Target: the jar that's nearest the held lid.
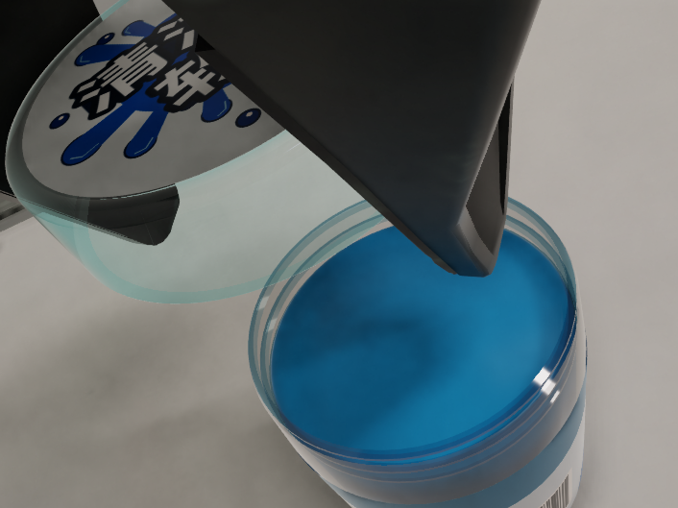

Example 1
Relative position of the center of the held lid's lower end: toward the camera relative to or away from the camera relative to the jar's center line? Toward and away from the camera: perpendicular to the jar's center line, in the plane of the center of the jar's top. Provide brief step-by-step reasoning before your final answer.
Leading end at (254, 137), jar at (398, 302)
Gap along the axis ≈ 34.1 mm
Pushed straight on, it lands at (328, 275)
Its miss has a component of 55.4 px away from the camera
Scale that way ≈ 3.77 px/mm
Offset = 55.4 / 3.77 = 14.7 mm
=> Away
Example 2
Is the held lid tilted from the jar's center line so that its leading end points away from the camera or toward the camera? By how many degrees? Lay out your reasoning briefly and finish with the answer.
If it were straight, the held lid would be seen about 59° from end-on
It's seen about 60° from end-on
Its back end leans 60 - 59 = 1° away from the camera, so its leading end points toward the camera
=> 1° toward
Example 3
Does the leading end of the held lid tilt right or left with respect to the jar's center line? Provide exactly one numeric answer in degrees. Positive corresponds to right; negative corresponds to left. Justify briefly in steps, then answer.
Leading end at (254, 137)
10 mm back along its center line: (223, 80)
If it were straight, that would be at (224, 80)
The difference has a component of 0.5 px left
At about 6.92 px/mm, that's 0.5 / 6.92 = 0.1 mm
Its back end leans asin(0.1 / 10) = 1° that way, so its leading end points right
=> 1
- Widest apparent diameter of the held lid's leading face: 426 px
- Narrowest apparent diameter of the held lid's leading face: 236 px
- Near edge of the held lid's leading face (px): (309, 270)
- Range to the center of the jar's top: 11.4 cm
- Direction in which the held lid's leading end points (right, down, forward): [0.32, 0.51, 0.80]
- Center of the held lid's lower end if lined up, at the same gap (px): (338, 158)
